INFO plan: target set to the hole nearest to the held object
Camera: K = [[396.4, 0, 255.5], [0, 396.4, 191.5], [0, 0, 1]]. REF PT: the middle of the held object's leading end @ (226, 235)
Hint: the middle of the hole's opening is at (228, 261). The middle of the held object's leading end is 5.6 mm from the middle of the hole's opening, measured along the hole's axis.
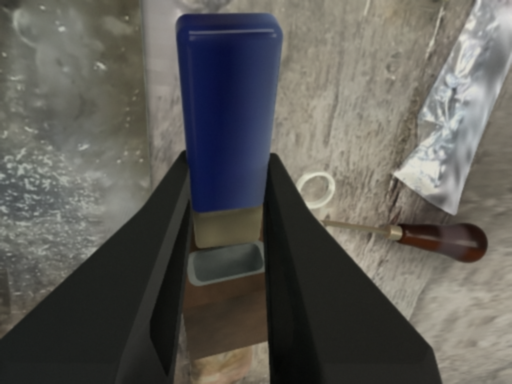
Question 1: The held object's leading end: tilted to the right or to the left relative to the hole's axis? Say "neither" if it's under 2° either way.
neither

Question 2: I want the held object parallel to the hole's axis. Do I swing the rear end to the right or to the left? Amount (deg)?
1° left

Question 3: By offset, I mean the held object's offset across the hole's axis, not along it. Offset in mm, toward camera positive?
-7.8 mm

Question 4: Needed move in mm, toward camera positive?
7.8 mm

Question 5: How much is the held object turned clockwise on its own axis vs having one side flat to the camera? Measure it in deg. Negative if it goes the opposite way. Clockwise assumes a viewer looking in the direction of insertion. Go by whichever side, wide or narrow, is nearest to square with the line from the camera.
-11

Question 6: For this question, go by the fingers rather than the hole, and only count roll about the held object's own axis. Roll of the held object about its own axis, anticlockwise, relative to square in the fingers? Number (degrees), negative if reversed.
11

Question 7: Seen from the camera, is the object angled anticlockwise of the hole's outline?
No

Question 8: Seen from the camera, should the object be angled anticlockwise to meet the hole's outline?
Yes
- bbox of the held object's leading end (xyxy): [195, 221, 258, 250]
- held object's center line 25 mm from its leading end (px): (228, 187)
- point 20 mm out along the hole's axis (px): (229, 228)
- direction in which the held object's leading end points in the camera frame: [-0.07, 0.69, 0.72]
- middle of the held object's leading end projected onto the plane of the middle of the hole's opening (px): (226, 243)
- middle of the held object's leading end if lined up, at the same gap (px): (228, 252)
